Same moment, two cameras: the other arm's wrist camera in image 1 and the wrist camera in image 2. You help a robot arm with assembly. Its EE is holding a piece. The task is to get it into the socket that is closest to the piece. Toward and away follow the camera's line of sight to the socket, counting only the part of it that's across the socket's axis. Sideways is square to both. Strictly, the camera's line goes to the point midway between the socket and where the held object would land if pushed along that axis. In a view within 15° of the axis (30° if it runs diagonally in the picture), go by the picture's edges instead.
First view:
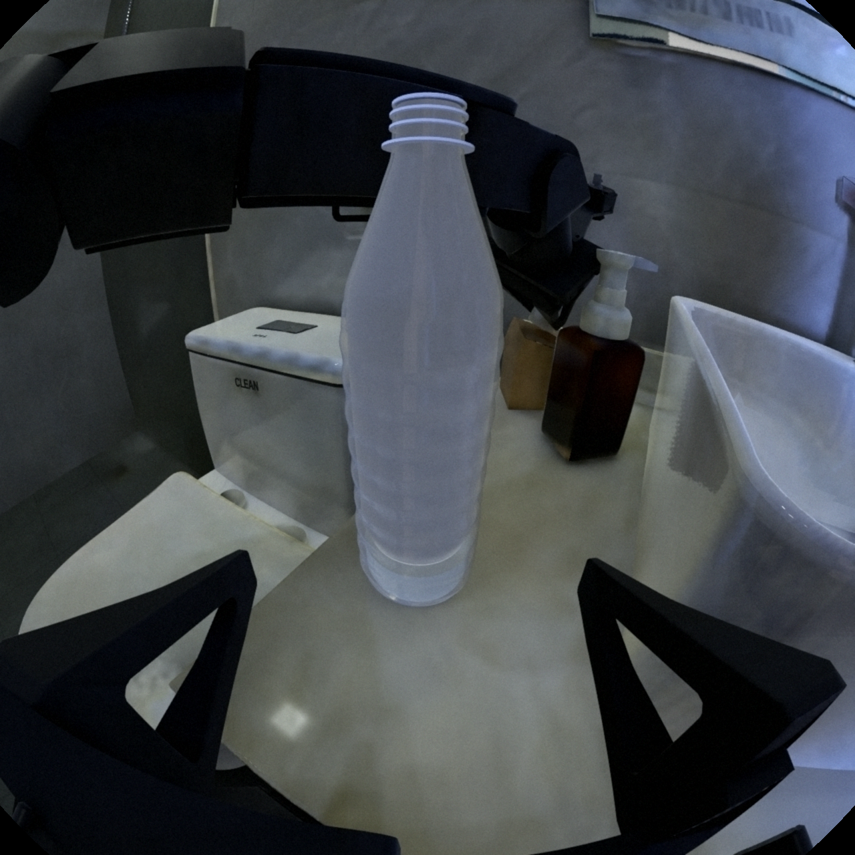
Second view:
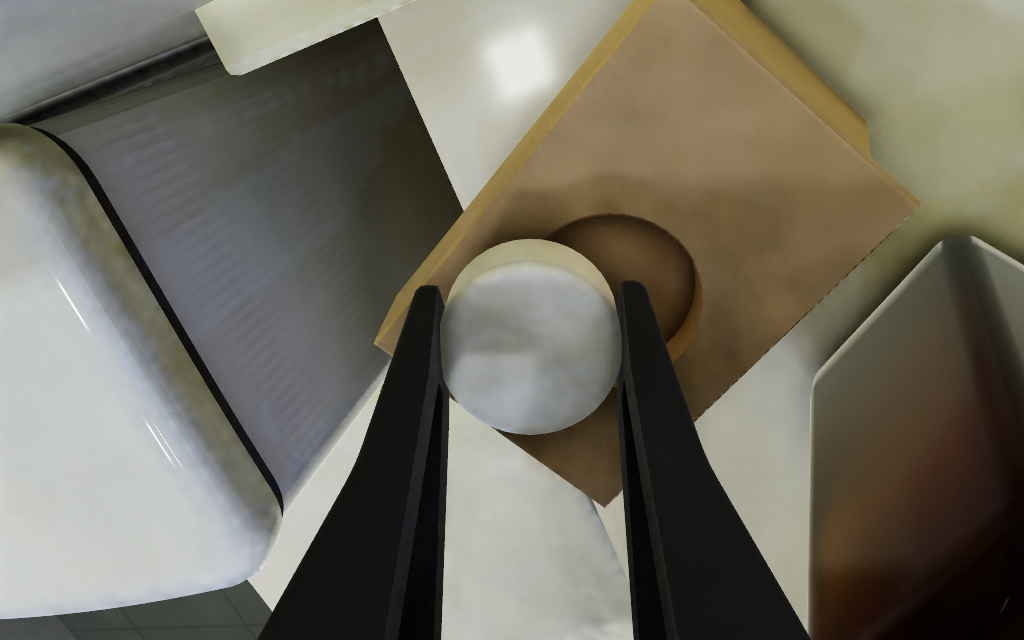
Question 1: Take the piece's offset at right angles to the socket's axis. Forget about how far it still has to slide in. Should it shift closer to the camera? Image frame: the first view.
Yes
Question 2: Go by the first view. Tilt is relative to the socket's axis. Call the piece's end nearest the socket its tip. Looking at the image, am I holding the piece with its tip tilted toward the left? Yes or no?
Yes
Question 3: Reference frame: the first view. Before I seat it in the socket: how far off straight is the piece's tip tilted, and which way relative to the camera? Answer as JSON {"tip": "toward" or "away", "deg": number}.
{"tip": "toward", "deg": 3.8}
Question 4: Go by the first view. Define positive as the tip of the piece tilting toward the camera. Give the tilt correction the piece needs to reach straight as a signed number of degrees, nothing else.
-3.8
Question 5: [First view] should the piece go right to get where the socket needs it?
yes
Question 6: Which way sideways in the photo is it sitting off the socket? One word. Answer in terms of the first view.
left
